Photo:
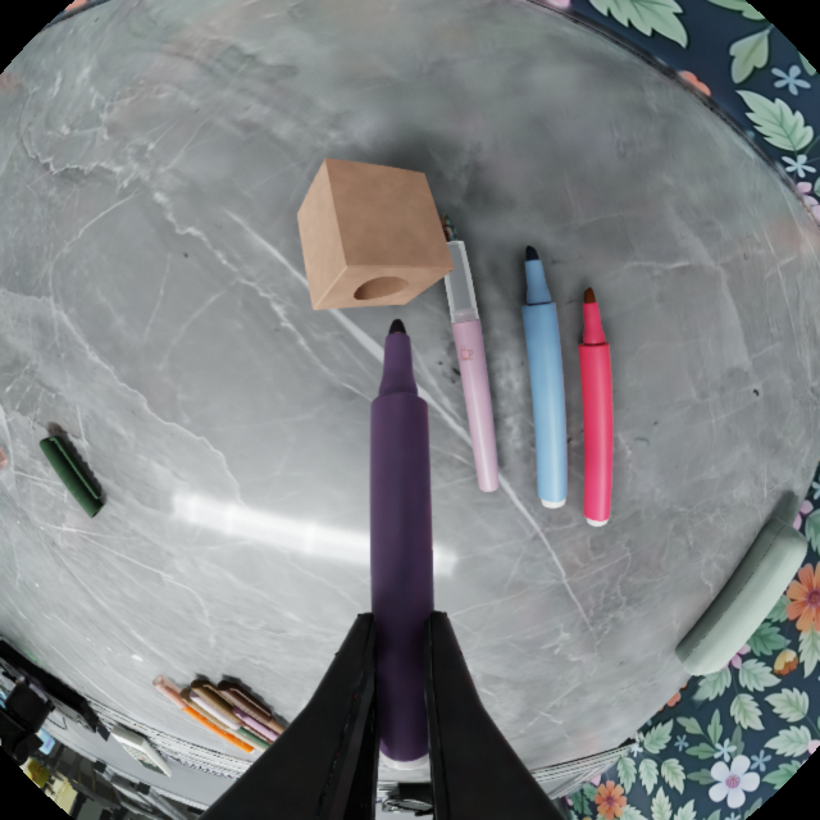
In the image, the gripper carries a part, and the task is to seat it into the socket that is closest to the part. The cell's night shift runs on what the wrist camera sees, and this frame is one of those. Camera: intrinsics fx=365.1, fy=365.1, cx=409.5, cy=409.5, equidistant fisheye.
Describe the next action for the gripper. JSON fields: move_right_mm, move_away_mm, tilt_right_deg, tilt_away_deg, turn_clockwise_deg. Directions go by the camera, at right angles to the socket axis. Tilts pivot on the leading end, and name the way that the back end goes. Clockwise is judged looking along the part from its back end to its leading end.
{"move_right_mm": -2.9, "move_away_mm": 2.8, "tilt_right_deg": 11, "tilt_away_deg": 18, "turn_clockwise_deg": 0}
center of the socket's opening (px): (380, 288)
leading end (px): (397, 318)
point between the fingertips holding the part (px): (403, 630)
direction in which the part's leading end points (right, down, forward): [-0.02, -0.95, 0.32]
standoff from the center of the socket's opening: 11.3 mm
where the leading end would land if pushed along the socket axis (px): (389, 283)
